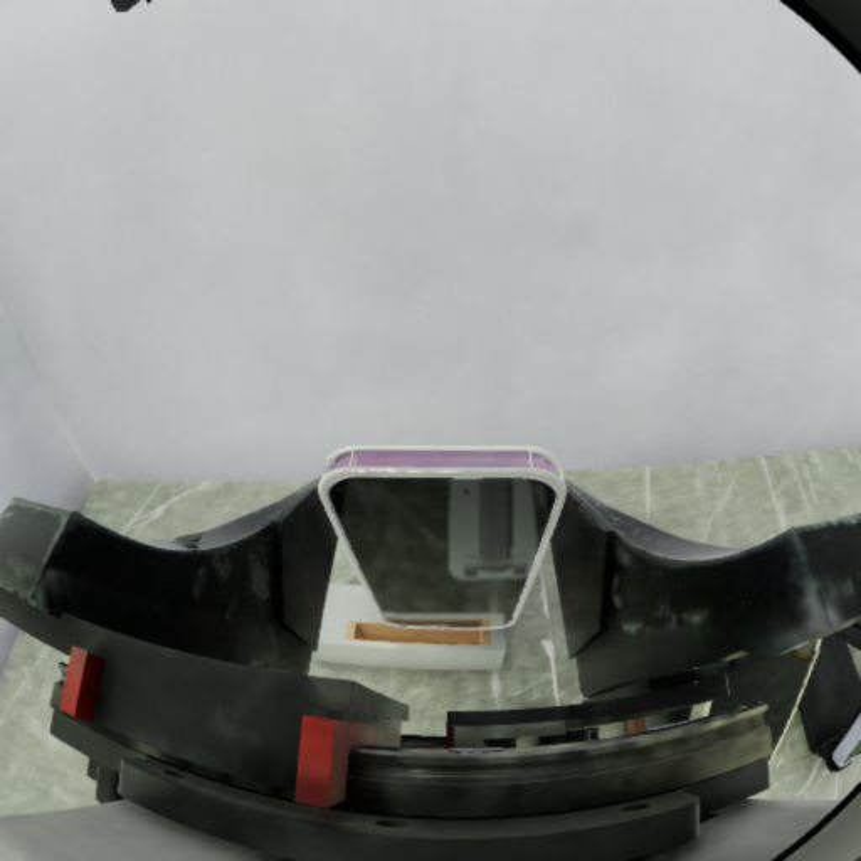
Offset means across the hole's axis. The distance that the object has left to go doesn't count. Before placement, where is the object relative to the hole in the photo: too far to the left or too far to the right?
It's too far to the right.
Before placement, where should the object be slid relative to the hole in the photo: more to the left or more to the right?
It should be slid more to the left.
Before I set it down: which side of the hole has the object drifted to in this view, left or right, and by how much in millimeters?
Right, 19.2 millimeters
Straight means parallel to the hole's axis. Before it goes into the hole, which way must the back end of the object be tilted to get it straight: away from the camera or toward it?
The back end must be tilted 6° away from the camera.
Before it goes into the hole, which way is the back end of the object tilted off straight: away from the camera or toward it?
The back end is tilted 6° toward the camera.
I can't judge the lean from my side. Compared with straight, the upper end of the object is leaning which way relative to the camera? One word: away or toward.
toward
